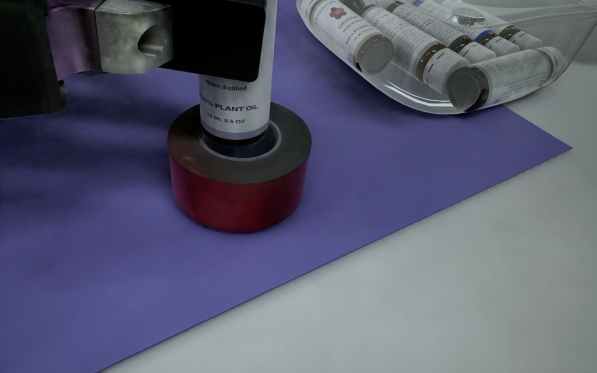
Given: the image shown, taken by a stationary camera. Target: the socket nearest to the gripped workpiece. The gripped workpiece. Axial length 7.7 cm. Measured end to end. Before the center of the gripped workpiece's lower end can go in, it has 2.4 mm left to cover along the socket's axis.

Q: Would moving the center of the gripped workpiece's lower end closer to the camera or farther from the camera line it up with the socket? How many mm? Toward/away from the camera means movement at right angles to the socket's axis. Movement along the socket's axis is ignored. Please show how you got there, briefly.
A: Bottom at [235, 129], socket at [240, 134]
Gap along the axis ≈ 2.4 mm
Pushed straight in, it lands at [235, 134]
Its miss has a component of 0.0 px closer to the camera
Scale that way ≈ 1.66 px/mm
Offset = 0.0 / 1.66 = 0.0 mm
Final answer: 0.0 mm
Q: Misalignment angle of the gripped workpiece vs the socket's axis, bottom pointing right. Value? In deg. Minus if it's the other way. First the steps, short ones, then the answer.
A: Bottom at [235, 129]
10 mm back along its center line: [235, 104]
If it were straight, that would be at [235, 105]
The difference has a component of 0.1 px right
At about 2.98 px/mm, that's 0.1 / 2.98 = 0.0 mm
Its back end leans asin(0.0 / 10) = 0° that way
Final answer: 0
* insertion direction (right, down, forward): [-0.10, 0.73, 0.68]
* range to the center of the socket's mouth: 15.3 cm
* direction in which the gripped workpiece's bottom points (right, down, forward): [-0.11, 0.73, 0.67]
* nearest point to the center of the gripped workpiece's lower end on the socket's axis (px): [240, 129]
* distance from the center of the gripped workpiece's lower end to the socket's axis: 1.7 mm
